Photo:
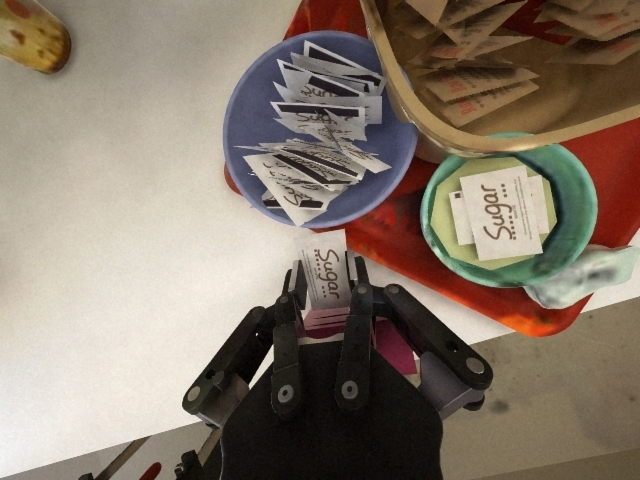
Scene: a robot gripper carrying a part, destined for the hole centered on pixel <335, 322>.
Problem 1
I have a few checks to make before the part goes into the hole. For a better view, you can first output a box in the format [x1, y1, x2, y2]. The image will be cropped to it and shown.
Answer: [260, 200, 390, 330]
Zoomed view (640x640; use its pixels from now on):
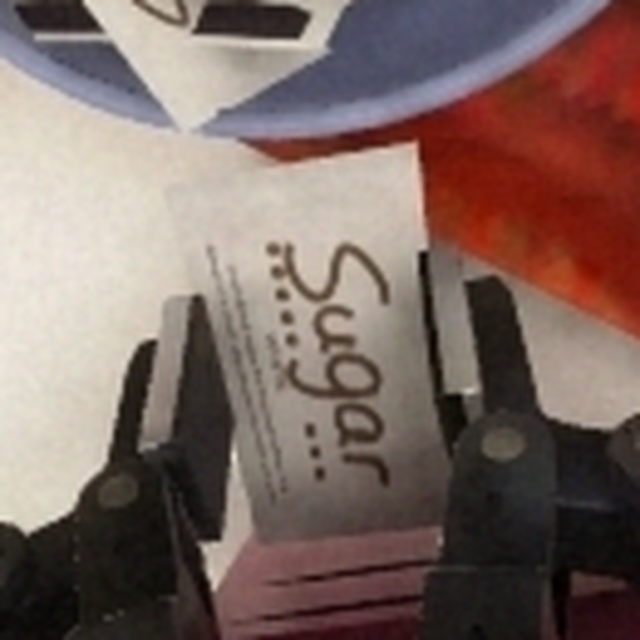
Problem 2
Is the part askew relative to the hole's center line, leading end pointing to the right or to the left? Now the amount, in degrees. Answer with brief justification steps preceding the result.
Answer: Leading end at [355, 535]
50 mm back along its center line: [302, 247]
If it were straight, that would be at [296, 245]
The difference has a component of 5.8 px to the right
At about 6.01 px/mm, that's 5.8 / 6.01 = 1.0 mm
Its back end leans asin(1.0 / 50) = 1° that way, so its leading end points to the left
Answer: left, 1°
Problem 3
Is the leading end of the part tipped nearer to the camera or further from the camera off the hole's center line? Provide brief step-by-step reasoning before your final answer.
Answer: If it were straight, the part would be seen about 72° from end-on
It's seen about 65° from end-on
Its back end leans 72 - 65 = 7° nearer to the camera, so its leading end points further from the camera
Answer: further
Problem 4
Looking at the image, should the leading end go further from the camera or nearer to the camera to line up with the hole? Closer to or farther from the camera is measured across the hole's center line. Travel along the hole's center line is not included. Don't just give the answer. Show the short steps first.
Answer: Leading end at [355, 535], hole at [372, 604]
Gap along the axis ≈ 3.0 mm
Pushed straight in, it lands at [359, 553]
Its miss has a component of 52.5 px further from the camera
Scale that way ≈ 2.3 px/mm
Offset = 52.5 / 2.3 = 22.8 mm
Answer: nearer
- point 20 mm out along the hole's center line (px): [345, 469]
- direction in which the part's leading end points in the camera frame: [0.18, 0.98, 0.11]
